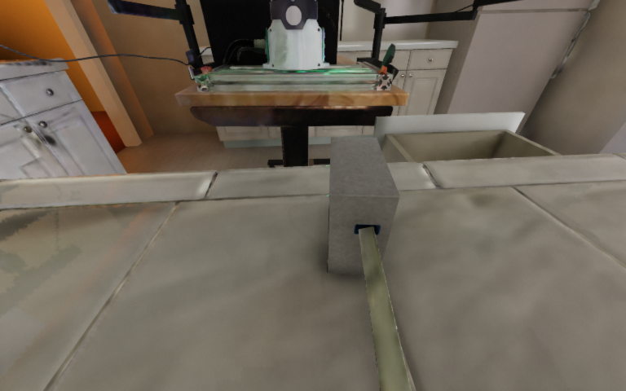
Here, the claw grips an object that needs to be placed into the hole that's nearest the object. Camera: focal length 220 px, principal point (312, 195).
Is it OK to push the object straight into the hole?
Not yet. Tilt the object's back end 6° away from the camera, pivoting on its leading end. Twist it 18° clockwise, as seen from its back end. Shift the object 3.7 mm away from the camera. Then push it straight in.
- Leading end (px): (366, 229)
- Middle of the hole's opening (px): (367, 229)
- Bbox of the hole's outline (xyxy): [354, 224, 380, 234]
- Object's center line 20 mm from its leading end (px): (374, 277)
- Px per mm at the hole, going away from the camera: 1.9
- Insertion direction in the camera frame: [0.08, -0.60, 0.80]
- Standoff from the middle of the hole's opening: 3.3 mm
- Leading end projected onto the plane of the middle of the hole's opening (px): (364, 222)
